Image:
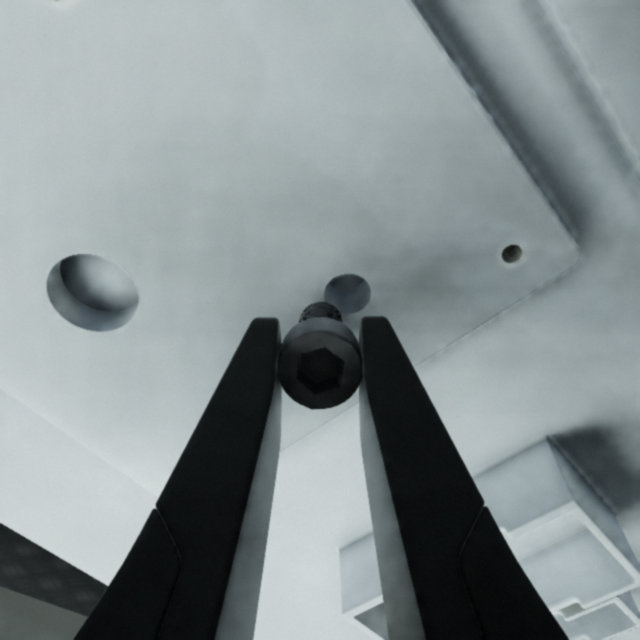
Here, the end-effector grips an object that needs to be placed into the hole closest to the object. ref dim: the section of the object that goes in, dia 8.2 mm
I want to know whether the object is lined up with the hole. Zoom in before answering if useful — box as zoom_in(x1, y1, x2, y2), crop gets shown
zoom_in(190, 180, 480, 470)
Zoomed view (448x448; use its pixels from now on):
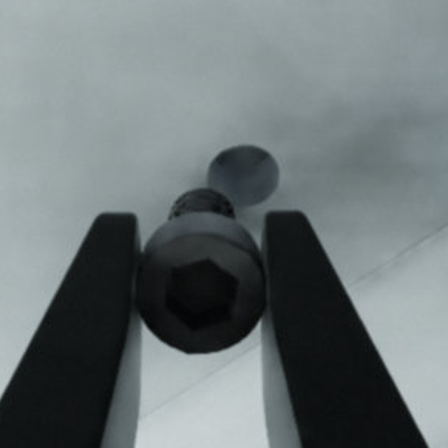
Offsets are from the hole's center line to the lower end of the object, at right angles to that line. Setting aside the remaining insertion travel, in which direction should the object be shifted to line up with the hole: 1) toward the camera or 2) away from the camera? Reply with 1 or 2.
1
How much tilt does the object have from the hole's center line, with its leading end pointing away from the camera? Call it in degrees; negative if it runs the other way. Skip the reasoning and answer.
18
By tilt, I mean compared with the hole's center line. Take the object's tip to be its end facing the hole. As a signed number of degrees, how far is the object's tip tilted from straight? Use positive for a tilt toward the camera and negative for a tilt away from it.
-18°
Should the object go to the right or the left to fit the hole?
It should go to the right.
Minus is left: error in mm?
-5.6 mm
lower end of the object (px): (202, 219)
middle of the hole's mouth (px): (243, 177)
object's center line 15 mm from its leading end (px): (201, 255)
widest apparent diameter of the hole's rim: 70 px
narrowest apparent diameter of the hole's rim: 60 px
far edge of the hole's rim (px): (245, 207)
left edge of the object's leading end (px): (168, 221)
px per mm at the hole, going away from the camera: 6.8
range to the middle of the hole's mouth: 12.2 cm
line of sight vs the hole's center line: 31°
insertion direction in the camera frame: [-0.01, -0.54, 0.84]
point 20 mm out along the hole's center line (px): (253, 270)
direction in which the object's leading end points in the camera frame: [0.00, -0.26, 0.97]
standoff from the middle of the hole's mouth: 2.9 mm
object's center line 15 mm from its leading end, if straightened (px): (204, 291)
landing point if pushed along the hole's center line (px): (201, 206)
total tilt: 18°
